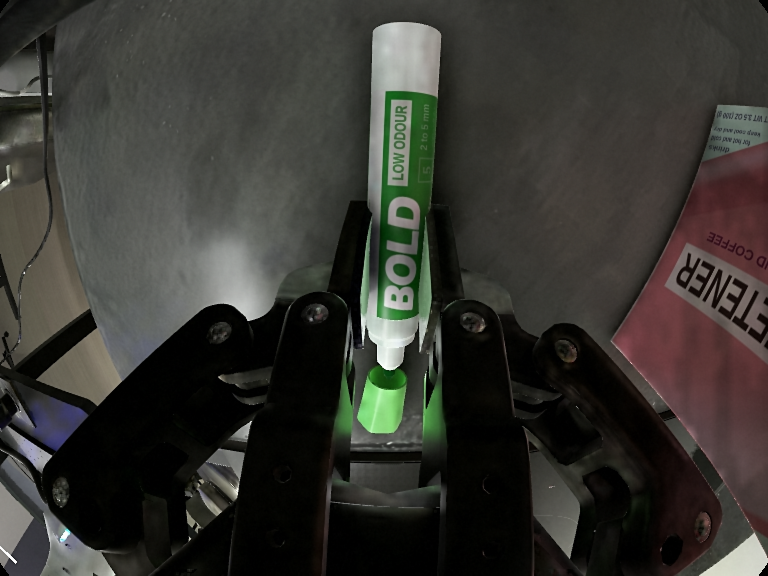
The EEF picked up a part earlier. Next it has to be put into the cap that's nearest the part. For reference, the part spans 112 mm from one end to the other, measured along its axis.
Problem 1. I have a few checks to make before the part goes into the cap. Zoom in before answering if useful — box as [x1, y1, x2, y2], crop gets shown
[320, 310, 440, 430]
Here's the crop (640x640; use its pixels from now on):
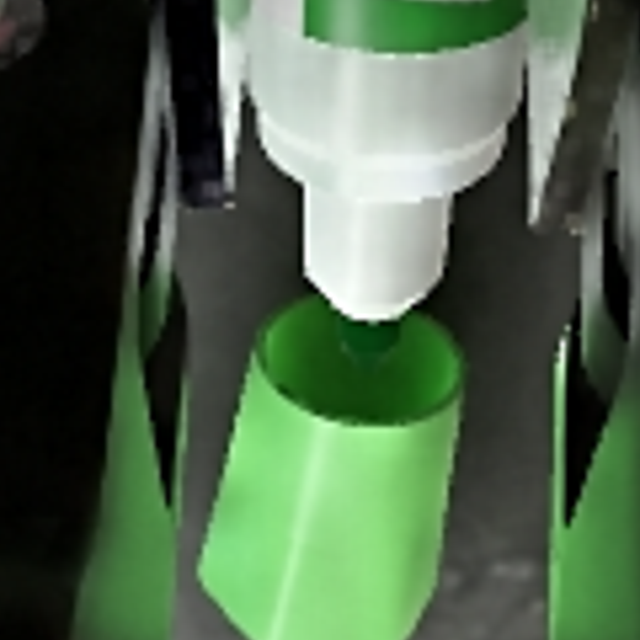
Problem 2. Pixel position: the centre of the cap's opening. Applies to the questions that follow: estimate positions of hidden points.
(361, 356)
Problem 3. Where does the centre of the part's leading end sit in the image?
(366, 365)
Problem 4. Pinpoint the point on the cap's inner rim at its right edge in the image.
(457, 374)
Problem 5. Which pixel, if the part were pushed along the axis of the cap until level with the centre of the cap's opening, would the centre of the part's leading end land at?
(362, 388)
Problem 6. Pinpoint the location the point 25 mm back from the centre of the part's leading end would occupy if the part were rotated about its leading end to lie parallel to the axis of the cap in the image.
(426, 53)
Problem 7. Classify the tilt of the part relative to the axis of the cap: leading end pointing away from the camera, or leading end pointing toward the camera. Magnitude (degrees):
away, 1.3 deg
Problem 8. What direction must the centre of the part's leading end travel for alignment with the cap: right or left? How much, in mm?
left, 0.5 mm
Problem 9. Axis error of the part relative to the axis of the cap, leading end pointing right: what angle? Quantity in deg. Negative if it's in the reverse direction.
5.6
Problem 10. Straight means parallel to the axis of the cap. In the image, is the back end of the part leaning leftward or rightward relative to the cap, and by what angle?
Leftward, 5.6°
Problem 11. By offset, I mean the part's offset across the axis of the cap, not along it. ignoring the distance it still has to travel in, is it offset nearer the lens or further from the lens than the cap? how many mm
nearer the lens, 3.4 mm
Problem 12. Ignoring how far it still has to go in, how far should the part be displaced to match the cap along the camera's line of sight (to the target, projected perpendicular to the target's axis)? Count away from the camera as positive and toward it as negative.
+3.4 mm
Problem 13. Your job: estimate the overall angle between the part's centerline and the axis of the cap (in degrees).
5.7 deg
